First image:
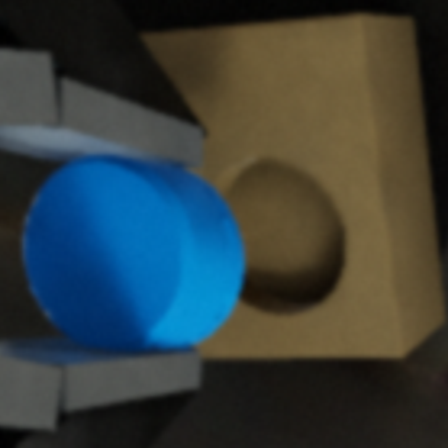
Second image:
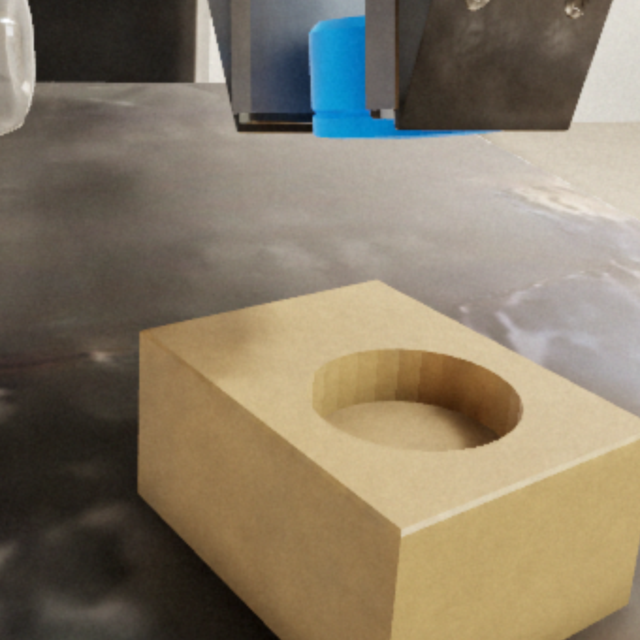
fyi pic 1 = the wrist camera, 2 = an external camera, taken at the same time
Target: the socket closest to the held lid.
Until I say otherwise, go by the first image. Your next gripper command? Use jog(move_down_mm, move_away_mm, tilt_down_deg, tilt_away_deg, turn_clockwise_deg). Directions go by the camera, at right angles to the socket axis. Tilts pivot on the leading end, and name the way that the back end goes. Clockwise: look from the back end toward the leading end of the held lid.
jog(3.5, 1.2, 12, 4, 0)
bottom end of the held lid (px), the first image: (163, 257)
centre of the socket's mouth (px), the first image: (272, 238)
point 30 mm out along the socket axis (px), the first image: (193, 269)
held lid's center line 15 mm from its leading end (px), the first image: (104, 255)
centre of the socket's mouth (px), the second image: (414, 395)
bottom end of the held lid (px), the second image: (423, 132)
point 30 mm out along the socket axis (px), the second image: (434, 197)
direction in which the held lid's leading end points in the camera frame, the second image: [0.06, 0.99, 0.14]
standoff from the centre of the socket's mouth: 38.3 mm
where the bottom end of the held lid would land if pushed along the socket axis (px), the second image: (399, 384)
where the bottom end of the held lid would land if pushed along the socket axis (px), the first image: (270, 220)
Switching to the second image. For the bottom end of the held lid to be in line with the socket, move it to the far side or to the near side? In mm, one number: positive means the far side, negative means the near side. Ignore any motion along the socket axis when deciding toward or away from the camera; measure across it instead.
-2.9
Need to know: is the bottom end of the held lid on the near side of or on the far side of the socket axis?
far side
